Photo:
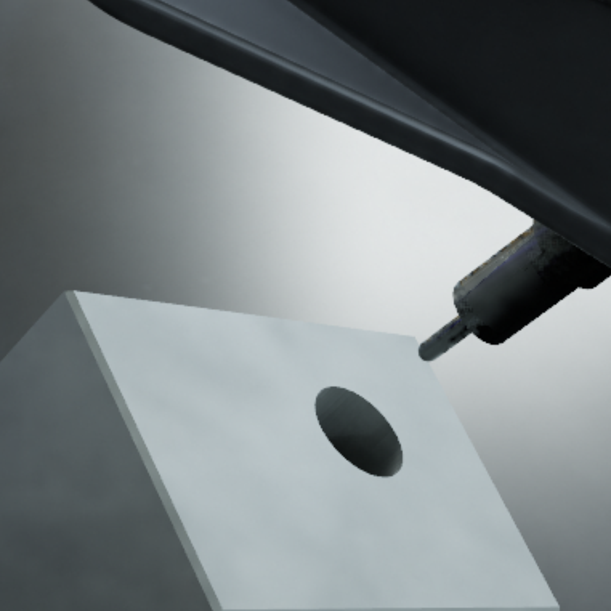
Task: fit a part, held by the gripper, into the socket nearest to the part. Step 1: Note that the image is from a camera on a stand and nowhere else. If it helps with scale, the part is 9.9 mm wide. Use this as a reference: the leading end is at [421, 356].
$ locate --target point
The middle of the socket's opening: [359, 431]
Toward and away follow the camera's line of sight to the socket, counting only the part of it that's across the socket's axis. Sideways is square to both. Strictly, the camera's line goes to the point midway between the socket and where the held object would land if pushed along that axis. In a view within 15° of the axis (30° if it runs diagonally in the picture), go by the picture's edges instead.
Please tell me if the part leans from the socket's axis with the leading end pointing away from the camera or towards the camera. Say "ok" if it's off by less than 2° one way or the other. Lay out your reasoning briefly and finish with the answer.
If it were straight, the part would be seen about 62° from end-on
It's seen about 57° from end-on
Its tail end leans 62 - 57 = 5° towards the camera, so its leading end points away from the camera
Answer: Away

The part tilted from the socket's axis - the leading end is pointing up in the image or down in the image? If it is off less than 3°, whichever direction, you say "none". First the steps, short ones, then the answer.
Leading end at [421, 356]
20 mm back along its center line: [552, 258]
If it were straight, that would be at [544, 238]
The difference has a component of 19.5 px down in the image
At about 9.75 px/mm, that's 19.5 / 9.75 = 2.0 mm
Its tail end leans asin(2.0 / 20) = 6° that way, so its leading end points up in the image
Answer: Up

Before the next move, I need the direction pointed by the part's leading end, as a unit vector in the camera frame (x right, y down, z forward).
[-0.68, 0.47, 0.56]

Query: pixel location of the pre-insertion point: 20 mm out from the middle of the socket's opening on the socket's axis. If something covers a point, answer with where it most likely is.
[476, 320]

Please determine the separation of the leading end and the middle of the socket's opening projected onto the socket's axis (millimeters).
12.6

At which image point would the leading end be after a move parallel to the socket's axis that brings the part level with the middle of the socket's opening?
[348, 426]

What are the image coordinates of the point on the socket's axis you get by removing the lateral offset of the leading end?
[432, 362]
